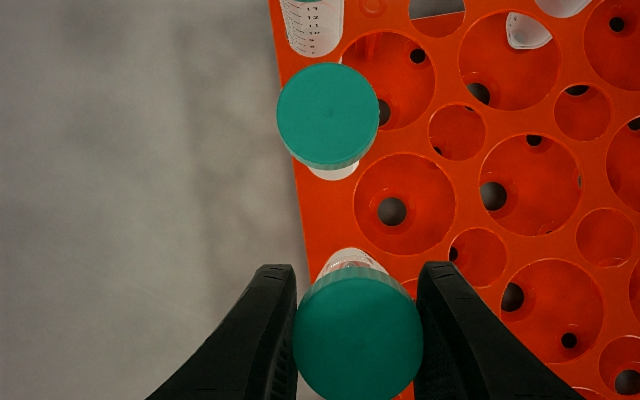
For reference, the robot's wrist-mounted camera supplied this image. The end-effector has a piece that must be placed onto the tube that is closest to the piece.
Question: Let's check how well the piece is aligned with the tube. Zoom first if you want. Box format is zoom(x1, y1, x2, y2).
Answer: zoom(250, 200, 450, 400)
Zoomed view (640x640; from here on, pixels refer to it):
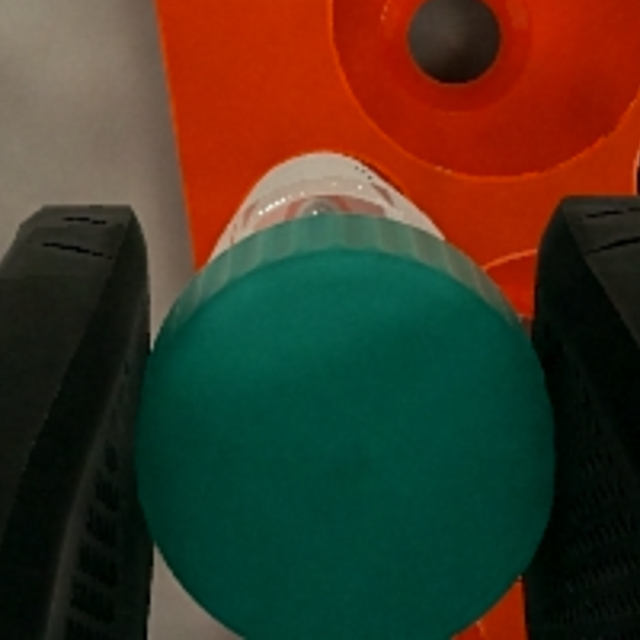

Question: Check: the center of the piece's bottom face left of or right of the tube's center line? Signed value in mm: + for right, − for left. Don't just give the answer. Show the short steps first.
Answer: Leading end at (341, 409), tube at (332, 310)
Gap along the axis ≈ 19.4 mm
Pushed straight on, it lands at (335, 371)
Its miss has a component of 2.5 px right
Scale that way ≈ 16.07 px/mm
Offset = 2.5 / 16.07 = 0.2 mm
=> 0.2

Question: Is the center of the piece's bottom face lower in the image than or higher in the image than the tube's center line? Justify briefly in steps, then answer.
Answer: Leading end at (341, 409), tube at (332, 310)
Gap along the axis ≈ 19.4 mm
Pushed straight on, it lands at (335, 371)
Its miss has a component of 60.3 px down in the image
Scale that way ≈ 16.17 px/mm
Offset = 60.3 / 16.17 = 3.7 mm
=> Lower

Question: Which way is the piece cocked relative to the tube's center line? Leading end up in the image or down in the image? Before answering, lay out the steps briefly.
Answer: Leading end at (341, 409)
10 mm back along its center line: (345, 458)
If it were straight, that would be at (346, 435)
The difference has a component of 23.6 px down in the image
At about 20.52 px/mm, that's 23.6 / 20.52 = 1.2 mm
Its rear end leans asin(1.2 / 10) = 7° that way, so its leading end points up in the image
=> Up

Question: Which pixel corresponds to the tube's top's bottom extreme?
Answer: (332, 447)

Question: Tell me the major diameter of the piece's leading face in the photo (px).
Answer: 402

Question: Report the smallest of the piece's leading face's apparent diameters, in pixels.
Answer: 393

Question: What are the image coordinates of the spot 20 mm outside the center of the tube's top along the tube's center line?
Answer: (339, 341)

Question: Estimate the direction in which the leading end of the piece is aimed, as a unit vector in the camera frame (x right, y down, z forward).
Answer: [0.03, -0.06, 1.00]
